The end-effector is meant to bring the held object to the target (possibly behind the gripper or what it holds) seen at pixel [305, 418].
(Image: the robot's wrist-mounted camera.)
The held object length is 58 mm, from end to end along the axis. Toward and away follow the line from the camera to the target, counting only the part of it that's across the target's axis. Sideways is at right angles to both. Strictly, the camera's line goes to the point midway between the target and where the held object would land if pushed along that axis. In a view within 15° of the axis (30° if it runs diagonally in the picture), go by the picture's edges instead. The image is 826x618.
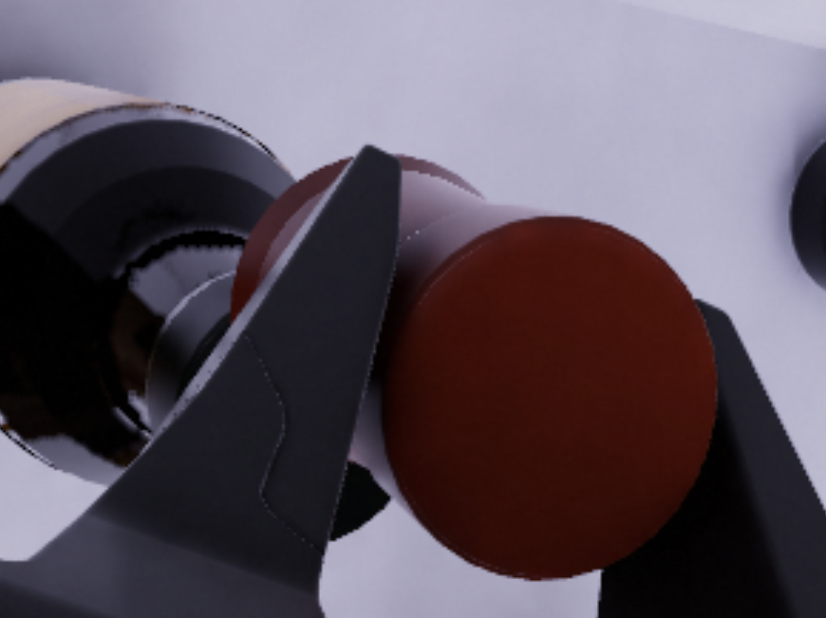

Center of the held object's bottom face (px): [383, 309]
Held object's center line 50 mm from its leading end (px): [532, 377]
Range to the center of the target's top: 19.2 cm
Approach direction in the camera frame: [-0.42, -0.08, 0.91]
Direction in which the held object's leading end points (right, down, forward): [-0.34, -0.05, 0.94]
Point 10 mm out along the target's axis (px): [331, 437]
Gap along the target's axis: 3.6 mm
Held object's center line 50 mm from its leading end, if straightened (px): [574, 393]
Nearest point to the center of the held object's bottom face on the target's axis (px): [314, 425]
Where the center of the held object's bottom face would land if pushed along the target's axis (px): [373, 305]

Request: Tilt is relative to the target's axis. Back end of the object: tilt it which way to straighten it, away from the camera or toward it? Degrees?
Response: Away from the camera, 5°

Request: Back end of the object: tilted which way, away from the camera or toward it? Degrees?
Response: Toward the camera, 5°

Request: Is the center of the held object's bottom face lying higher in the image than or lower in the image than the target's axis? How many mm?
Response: Higher, 16.5 mm
